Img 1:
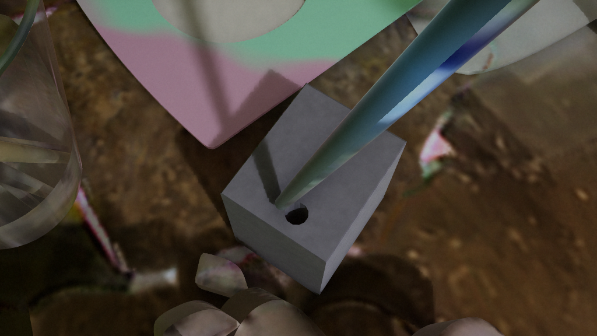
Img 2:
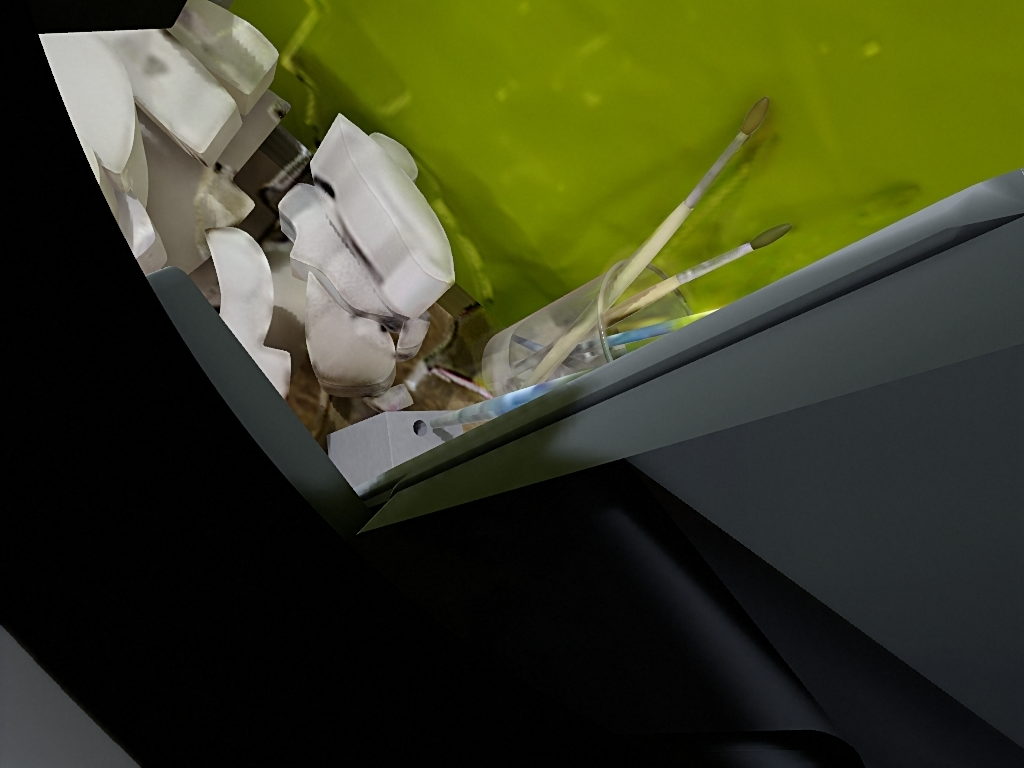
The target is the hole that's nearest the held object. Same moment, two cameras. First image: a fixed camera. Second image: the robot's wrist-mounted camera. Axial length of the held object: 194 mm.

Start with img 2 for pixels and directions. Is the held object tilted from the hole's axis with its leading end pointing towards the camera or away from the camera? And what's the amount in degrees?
Away, 17°
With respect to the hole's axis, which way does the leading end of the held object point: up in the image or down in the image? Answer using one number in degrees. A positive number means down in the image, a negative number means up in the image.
-2
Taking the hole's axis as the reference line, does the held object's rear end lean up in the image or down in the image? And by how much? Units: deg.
Down, 2°
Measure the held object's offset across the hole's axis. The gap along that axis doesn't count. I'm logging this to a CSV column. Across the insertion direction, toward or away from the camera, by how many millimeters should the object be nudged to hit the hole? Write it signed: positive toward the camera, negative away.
4.2
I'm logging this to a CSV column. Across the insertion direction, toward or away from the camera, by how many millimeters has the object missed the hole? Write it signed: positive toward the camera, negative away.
-4.2
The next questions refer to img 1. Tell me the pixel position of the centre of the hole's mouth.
(296, 213)
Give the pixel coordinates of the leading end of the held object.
(281, 203)
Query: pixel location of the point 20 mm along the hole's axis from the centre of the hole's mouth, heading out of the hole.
(297, 185)
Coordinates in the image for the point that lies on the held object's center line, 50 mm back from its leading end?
(357, 132)
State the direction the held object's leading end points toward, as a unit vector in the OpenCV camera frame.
[-0.29, 0.30, 0.91]
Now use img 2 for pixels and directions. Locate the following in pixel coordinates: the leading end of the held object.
(434, 423)
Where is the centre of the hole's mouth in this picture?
(420, 428)
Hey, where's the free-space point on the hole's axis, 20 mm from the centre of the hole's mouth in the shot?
(453, 417)
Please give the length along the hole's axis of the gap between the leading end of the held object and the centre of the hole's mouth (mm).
3.4 mm
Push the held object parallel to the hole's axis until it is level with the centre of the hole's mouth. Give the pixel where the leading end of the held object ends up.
(429, 425)
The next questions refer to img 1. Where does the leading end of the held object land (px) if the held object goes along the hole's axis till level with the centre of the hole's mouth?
(281, 207)
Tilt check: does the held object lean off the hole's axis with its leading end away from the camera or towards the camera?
Away
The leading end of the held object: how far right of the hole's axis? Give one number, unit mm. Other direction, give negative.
-3.9
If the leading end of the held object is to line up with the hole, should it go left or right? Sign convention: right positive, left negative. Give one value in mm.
3.9
